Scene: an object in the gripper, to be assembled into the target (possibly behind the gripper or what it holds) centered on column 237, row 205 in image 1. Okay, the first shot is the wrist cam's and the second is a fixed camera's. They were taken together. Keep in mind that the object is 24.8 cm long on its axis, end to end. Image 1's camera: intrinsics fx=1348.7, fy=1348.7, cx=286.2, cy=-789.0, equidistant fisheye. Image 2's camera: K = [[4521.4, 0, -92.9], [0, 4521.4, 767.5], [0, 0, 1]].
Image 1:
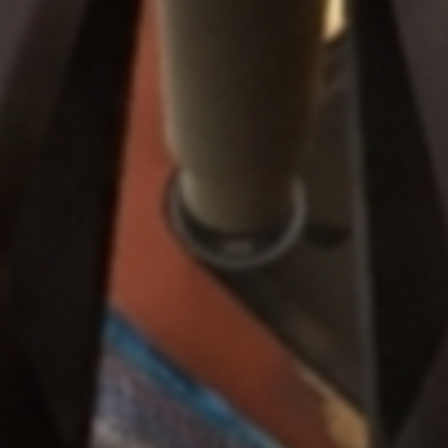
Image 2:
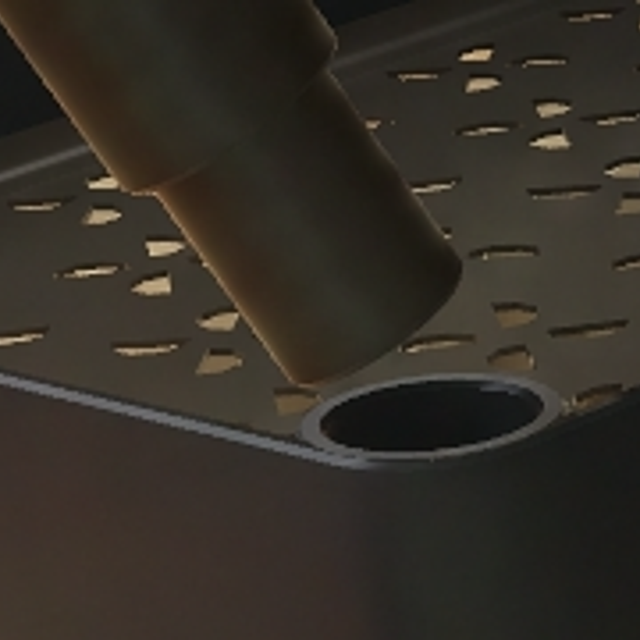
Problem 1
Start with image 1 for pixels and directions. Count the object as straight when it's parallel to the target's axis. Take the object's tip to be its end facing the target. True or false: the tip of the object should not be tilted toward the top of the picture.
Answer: False
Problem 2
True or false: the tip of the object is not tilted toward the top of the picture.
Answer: True
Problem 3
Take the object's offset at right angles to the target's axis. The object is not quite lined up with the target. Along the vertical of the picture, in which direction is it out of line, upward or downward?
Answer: Upward
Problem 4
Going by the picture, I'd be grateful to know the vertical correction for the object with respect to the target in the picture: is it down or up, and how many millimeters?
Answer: Down, 3 mm
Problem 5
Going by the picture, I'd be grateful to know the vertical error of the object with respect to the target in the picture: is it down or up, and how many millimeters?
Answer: Up, 3 mm
